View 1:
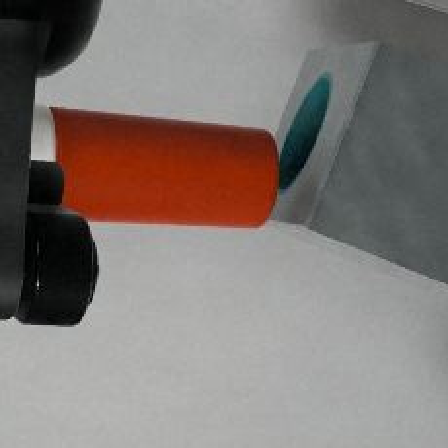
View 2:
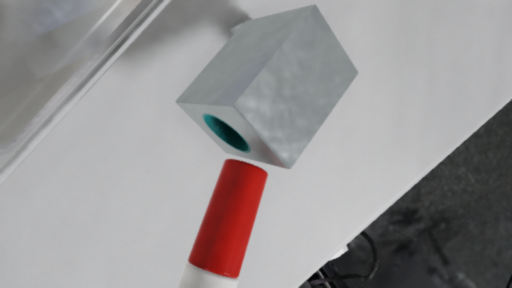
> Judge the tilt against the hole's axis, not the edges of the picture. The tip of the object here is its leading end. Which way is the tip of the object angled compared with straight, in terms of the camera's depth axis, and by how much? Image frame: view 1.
Away from the camera, 8.5°
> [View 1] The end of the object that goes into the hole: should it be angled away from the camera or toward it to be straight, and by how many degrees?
Toward the camera, 8.5°
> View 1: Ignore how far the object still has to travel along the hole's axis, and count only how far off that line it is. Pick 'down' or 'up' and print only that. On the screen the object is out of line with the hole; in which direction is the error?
down
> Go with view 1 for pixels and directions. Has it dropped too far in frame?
Yes
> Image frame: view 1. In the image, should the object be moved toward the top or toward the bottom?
Top
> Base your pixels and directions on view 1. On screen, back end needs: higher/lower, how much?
Higher, 16.7°
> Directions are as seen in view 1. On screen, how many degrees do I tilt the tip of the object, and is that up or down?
16.7°, down
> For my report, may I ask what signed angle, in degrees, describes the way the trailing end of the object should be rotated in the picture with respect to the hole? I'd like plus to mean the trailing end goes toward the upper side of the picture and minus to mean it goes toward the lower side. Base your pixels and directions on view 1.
+16.7°
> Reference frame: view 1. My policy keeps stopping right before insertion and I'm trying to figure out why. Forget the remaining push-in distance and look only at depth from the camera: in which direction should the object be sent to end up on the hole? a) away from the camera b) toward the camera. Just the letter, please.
a
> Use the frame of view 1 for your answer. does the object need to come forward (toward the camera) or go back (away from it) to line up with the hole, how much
back, 8.9 mm
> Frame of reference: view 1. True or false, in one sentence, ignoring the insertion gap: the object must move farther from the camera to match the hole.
True, it must move farther from the camera.
